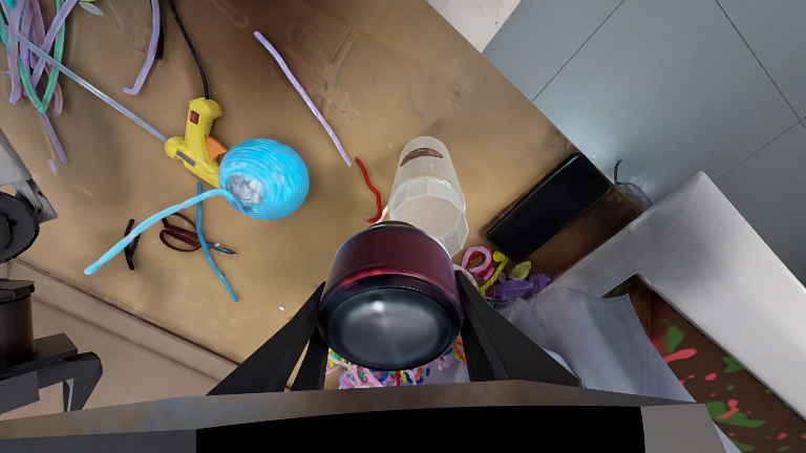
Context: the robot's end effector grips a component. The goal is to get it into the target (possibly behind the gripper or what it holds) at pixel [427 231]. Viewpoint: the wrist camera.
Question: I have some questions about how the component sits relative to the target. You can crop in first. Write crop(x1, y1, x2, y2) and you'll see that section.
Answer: crop(250, 140, 490, 380)
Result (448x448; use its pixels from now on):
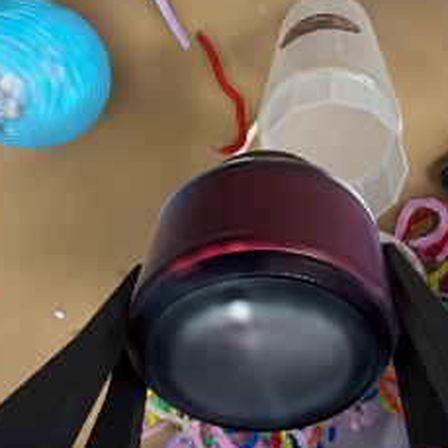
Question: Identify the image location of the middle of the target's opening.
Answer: (331, 170)
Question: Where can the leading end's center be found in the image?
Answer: (267, 203)
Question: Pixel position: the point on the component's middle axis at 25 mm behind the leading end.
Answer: (266, 251)
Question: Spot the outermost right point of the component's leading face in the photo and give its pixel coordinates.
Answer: (333, 205)
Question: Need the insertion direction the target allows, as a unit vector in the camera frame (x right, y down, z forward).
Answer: [0.06, -0.47, 0.88]
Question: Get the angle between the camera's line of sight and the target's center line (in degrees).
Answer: 29.0
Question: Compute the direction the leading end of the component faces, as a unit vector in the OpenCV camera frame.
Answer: [-0.01, -0.52, 0.86]
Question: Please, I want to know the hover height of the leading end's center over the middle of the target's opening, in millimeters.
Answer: 32
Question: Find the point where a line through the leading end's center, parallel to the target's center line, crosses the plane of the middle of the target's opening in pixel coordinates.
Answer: (274, 160)
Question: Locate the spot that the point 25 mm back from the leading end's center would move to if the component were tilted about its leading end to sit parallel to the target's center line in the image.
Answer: (260, 247)
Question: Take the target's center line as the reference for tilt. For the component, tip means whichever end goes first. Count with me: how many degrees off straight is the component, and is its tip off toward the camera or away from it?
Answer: 3.1 degrees, toward the camera.
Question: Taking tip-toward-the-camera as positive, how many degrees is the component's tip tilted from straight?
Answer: 3.1 degrees
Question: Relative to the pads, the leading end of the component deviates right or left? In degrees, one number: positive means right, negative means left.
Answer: 0.8
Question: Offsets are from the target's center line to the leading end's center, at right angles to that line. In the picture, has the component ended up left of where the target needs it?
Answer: Yes
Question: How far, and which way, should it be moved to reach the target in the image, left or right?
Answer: 23 mm right
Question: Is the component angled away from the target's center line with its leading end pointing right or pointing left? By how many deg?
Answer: 3.9° left
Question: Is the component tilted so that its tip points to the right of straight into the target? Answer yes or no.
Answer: no
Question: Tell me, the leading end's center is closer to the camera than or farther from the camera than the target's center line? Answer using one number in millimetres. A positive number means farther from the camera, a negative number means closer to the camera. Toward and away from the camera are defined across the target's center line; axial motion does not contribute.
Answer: -3
